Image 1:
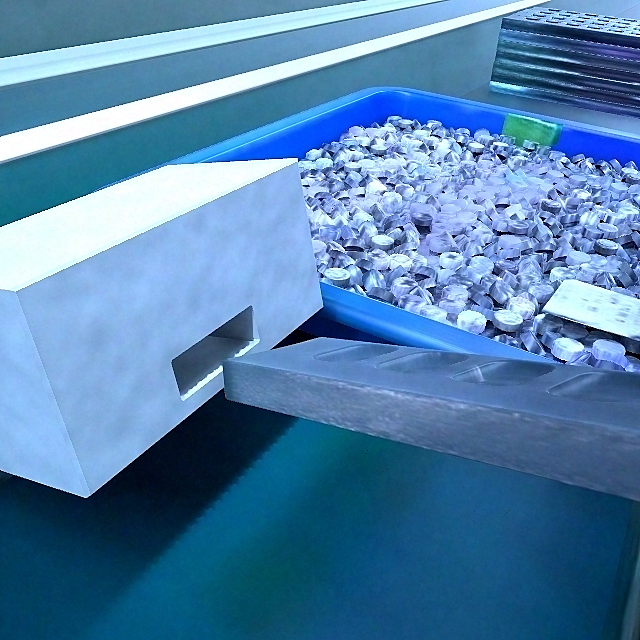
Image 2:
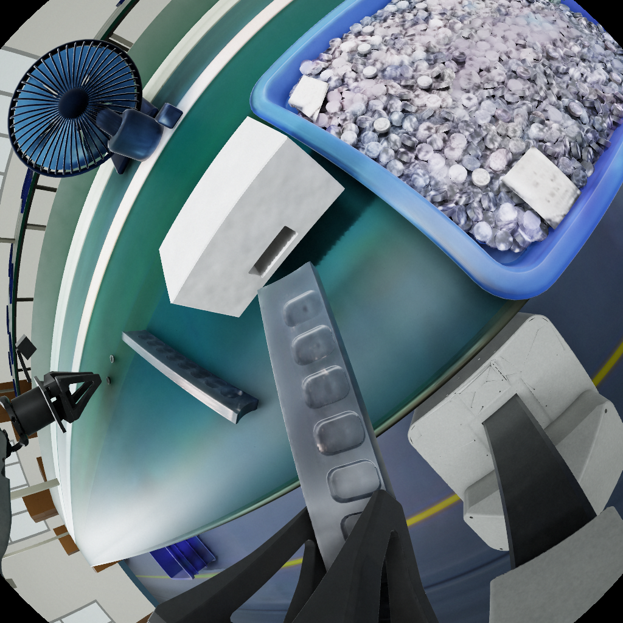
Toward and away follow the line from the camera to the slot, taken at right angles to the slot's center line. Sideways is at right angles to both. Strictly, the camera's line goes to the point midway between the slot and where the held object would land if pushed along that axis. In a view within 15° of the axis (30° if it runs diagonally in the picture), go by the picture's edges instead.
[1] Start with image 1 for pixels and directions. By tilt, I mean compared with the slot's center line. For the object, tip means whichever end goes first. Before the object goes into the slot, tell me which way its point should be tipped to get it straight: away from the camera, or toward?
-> Toward

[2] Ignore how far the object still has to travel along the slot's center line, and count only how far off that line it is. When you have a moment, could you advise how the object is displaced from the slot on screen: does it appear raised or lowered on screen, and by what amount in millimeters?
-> Lowered, 2 mm

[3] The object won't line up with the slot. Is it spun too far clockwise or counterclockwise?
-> It's spun 15° too far clockwise.

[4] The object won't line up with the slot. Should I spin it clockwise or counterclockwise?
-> Spin it 15° counterclockwise.

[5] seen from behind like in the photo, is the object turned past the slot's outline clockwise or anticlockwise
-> clockwise

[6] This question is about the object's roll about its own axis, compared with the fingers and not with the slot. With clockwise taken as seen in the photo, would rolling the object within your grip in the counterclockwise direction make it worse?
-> No

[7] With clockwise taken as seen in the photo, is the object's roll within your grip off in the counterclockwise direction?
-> No

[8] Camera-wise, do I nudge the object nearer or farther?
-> farther

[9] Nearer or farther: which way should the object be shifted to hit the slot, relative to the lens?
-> Farther
